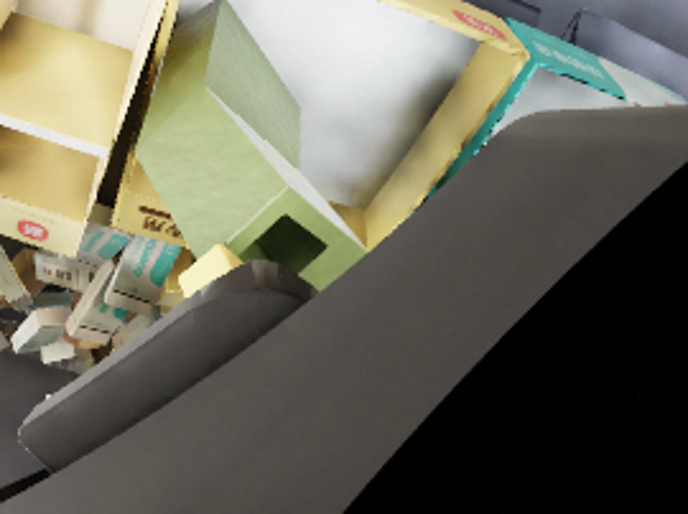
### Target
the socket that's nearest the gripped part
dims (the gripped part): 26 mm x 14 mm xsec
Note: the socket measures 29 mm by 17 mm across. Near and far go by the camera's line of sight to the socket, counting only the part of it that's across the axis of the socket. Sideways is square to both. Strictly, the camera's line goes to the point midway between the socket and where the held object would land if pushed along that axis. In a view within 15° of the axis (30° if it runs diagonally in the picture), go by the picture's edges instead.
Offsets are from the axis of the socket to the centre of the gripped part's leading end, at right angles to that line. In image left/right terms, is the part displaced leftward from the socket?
Yes
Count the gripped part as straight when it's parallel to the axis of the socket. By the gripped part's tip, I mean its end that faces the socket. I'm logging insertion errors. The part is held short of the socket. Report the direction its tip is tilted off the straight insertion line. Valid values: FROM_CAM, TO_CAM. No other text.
FROM_CAM
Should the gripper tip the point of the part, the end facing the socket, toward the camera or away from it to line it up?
Toward the camera
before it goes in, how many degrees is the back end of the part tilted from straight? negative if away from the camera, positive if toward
+15°
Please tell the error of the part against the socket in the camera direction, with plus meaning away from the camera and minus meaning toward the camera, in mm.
-8.5 mm
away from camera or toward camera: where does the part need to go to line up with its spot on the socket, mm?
away from camera, 8.5 mm
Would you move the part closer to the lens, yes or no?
No
